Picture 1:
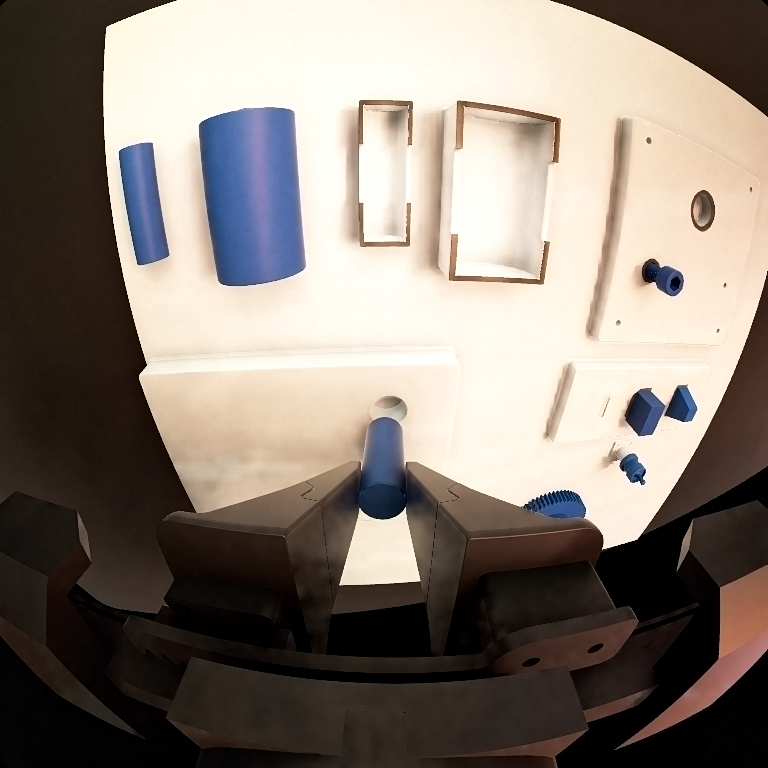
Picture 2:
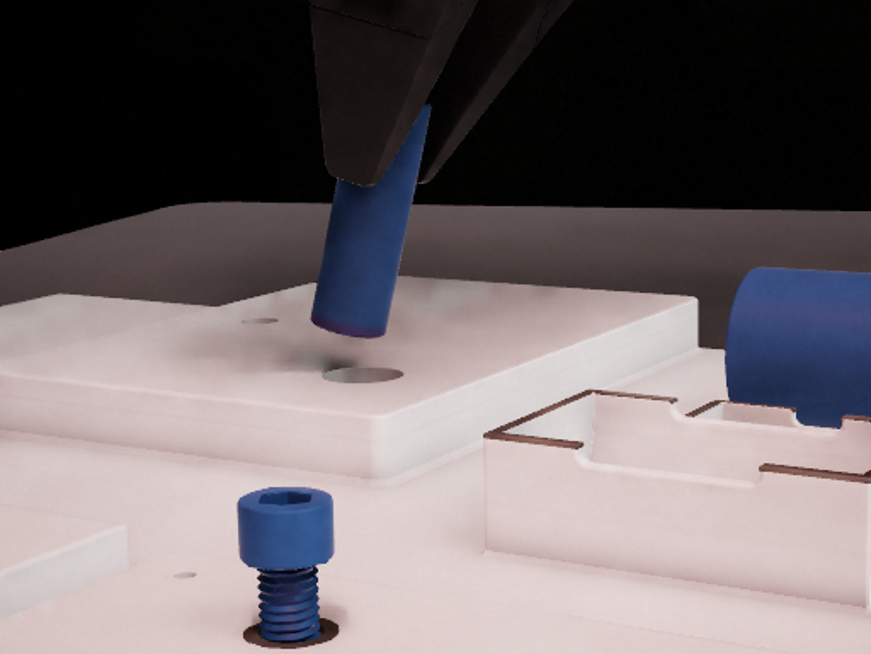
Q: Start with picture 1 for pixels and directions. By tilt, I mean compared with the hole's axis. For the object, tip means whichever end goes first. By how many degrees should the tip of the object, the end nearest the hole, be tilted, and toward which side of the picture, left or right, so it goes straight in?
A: 4° to the left
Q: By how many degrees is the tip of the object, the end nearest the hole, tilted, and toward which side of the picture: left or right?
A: 4° to the right
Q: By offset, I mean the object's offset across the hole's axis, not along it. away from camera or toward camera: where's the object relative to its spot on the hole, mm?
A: away from camera, 5 mm
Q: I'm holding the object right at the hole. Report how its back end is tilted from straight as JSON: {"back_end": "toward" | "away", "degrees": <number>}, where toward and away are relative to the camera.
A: {"back_end": "toward", "degrees": 12}
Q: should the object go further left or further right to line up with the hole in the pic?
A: further right
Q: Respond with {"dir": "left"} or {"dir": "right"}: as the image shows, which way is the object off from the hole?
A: {"dir": "left"}
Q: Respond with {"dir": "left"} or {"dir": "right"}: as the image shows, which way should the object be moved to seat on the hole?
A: {"dir": "right"}
